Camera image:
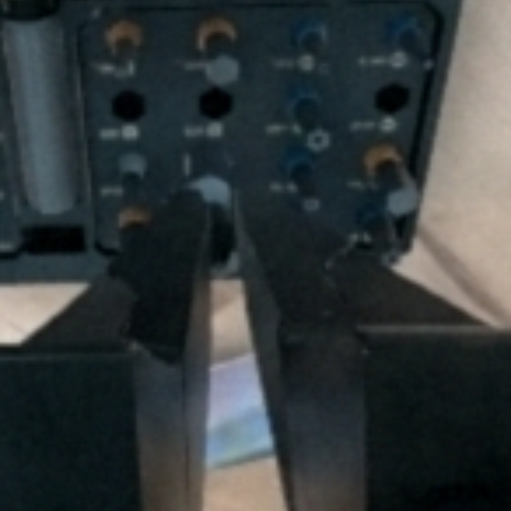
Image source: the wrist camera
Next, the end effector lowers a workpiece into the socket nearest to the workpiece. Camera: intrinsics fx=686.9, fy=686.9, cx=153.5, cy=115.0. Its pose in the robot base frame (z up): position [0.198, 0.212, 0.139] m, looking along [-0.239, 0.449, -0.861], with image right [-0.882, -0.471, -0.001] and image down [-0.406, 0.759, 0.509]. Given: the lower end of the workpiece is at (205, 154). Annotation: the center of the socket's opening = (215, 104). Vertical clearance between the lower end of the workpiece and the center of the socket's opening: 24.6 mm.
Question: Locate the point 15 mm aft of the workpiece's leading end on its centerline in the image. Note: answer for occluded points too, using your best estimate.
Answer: (212, 215)
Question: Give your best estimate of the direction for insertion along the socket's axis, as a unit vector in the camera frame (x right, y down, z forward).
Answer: [0.00, -0.51, 0.86]
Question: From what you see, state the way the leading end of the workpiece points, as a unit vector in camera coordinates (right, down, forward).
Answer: [-0.02, -0.57, 0.82]
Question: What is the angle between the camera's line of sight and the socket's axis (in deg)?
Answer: 30
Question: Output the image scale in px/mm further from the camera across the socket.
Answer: 4.2
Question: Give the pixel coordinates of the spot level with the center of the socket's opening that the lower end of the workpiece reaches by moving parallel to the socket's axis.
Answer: (197, 86)
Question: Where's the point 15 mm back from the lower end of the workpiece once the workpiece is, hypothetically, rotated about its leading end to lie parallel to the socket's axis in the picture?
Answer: (211, 209)
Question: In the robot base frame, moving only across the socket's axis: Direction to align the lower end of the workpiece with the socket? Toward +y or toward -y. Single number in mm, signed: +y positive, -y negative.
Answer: 2
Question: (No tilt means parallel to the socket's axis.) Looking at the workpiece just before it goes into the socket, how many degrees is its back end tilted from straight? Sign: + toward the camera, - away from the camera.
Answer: -4°
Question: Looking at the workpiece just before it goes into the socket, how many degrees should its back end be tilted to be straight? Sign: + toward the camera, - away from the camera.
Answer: +4°
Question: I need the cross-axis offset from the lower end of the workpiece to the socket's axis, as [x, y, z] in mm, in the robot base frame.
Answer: [-5.4, 1.7, 0.0]
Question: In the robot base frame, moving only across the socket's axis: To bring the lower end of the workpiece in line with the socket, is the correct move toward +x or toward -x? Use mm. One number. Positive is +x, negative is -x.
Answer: -5
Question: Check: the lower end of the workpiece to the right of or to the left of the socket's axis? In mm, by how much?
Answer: 3 mm left
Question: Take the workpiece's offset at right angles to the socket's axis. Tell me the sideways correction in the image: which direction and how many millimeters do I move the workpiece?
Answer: Right, 3 mm
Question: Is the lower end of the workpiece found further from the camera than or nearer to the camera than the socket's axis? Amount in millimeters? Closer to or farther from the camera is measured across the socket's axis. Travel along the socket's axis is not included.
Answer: 5 mm nearer
